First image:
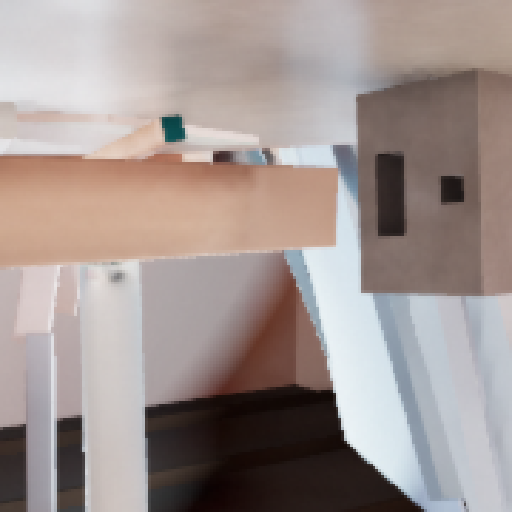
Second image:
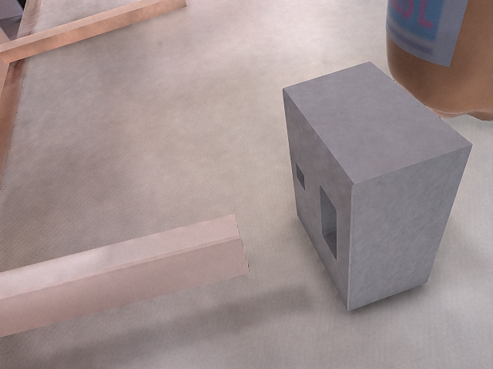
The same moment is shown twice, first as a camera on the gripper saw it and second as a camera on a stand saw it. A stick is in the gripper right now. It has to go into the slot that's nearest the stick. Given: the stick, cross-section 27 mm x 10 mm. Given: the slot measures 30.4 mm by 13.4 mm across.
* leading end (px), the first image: (326,206)
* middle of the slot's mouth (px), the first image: (390,194)
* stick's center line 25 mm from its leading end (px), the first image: (274,207)
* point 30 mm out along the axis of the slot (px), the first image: (330,192)
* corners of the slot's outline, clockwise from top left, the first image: (375,154), (403,150), (405,235), (378,236)
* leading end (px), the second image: (242,244)
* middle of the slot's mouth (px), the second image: (328,224)
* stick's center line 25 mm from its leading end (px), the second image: (173,262)
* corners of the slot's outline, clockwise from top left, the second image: (319,183), (336,210), (336,261), (322,235)
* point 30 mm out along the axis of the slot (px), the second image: (251,250)
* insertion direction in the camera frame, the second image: [0.95, -0.31, 0.08]
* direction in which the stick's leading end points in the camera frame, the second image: [0.97, -0.24, 0.03]
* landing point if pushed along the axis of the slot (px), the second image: (328,215)
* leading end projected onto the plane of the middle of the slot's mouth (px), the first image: (391,207)

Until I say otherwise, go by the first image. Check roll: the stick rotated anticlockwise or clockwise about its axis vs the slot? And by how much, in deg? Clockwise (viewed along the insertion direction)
clockwise, 6.5°

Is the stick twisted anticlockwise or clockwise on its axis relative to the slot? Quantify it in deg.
clockwise, 6.5°

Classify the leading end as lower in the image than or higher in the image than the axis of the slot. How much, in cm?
lower, 0.46 cm

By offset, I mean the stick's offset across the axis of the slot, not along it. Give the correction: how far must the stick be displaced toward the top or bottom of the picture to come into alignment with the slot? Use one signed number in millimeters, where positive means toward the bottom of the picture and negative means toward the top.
-4.6 mm

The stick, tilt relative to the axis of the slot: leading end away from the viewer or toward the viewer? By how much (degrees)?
away, 4.7°

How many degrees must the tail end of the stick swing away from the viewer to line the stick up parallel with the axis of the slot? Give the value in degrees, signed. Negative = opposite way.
4.7

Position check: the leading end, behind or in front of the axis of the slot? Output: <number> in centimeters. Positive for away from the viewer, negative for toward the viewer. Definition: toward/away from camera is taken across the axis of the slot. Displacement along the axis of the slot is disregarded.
-0.05

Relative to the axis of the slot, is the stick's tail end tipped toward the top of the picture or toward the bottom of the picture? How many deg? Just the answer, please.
down, 1.0°

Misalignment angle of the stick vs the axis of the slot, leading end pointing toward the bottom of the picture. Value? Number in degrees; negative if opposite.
-1.0

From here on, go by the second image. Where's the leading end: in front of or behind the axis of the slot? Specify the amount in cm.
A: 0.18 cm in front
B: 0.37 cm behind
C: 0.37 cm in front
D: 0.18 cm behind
C

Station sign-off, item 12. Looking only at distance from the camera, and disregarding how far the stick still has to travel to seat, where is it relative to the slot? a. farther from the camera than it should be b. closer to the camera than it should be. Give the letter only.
b
